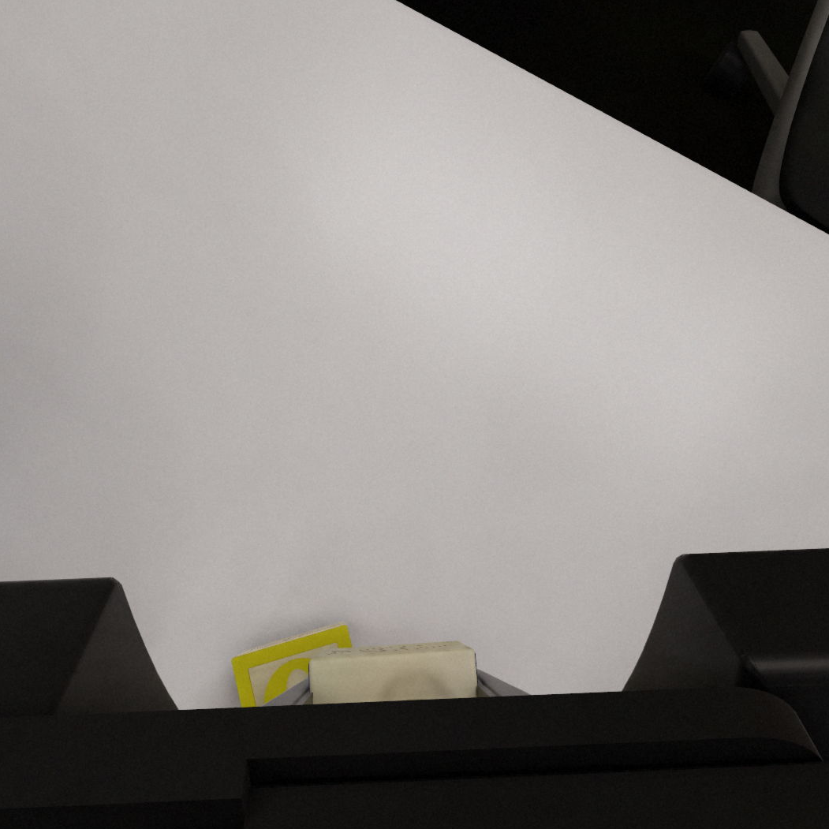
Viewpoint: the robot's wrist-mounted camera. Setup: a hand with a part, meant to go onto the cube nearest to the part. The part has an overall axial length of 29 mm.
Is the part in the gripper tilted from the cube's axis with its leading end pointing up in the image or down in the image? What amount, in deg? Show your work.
Leading end at (395, 720)
10 mm back along its center line: (395, 727)
If it were straight, that would be at (399, 728)
The difference has a component of 0.5 px up in the image
At about 5.69 px/mm, that's 0.5 / 5.69 = 0.1 mm
Its back end leans asin(0.1 / 10) = 1° that way, so its leading end points down in the image
Final answer: Down, 1°
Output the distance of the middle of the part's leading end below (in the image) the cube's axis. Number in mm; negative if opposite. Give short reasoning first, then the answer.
Leading end at (395, 720), cube at (303, 702)
Gap along the axis ≈ 33.7 mm
Pushed straight on, it lands at (384, 699)
Its miss has a component of 2.6 px up in the image
Scale that way ≈ 4.43 px/mm
Offset = 2.6 / 4.43 = 0.6 mm
Final answer: -0.6
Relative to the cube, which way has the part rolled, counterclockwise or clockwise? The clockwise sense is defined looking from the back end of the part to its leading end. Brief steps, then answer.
Across its leading end, its midline runs from (323, 724) to (466, 715)
Matched to the cube, that would run from (325, 741) to (463, 699)
So it's rolled about 12° clockwise
Final answer: Clockwise
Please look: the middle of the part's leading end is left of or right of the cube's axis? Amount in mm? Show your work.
Leading end at (395, 720), cube at (303, 702)
Gap along the axis ≈ 33.7 mm
Pushed straight on, it lands at (384, 699)
Its miss has a component of 81.0 px right
Scale that way ≈ 4.13 px/mm
Offset = 81.0 / 4.13 = 19.6 mm
Final answer: Right, 19.6 mm
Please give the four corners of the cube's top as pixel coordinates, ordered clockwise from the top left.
(230, 658), (346, 623), (378, 747), (257, 785)
